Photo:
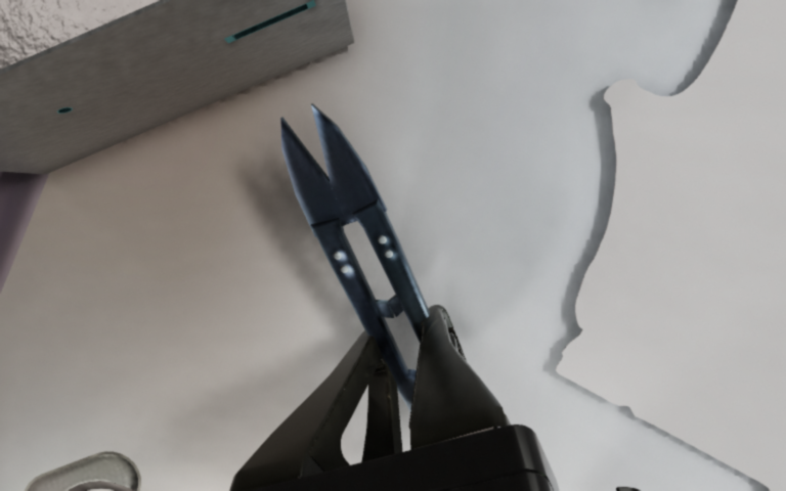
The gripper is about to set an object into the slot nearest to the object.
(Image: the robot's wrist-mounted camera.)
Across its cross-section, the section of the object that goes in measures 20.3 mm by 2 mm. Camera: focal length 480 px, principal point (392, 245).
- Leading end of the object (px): (296, 110)
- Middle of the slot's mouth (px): (270, 22)
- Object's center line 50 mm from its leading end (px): (368, 260)
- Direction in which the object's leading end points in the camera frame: [-0.39, -0.86, -0.34]
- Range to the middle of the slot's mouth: 14.5 cm
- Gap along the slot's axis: 22.6 mm
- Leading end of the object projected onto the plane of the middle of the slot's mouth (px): (263, 33)
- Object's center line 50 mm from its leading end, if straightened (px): (365, 272)
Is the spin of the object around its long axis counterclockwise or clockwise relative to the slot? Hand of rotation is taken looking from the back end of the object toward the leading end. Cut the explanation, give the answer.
Counterclockwise
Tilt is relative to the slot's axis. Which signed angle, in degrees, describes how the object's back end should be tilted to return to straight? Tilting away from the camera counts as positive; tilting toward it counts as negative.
-14.1°
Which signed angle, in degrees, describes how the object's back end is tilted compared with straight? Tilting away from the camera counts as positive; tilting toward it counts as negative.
+14.1°
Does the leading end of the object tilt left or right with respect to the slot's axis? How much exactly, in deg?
Left, 2.7°
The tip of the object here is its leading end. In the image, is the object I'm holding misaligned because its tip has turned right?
No
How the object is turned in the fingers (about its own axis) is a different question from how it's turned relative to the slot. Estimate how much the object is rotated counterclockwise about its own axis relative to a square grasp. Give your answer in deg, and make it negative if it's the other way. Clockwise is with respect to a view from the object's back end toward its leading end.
+1.2
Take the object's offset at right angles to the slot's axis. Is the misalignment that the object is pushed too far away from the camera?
Yes
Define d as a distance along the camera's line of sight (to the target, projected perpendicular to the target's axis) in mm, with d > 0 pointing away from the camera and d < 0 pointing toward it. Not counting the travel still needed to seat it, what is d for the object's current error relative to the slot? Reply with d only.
5.2
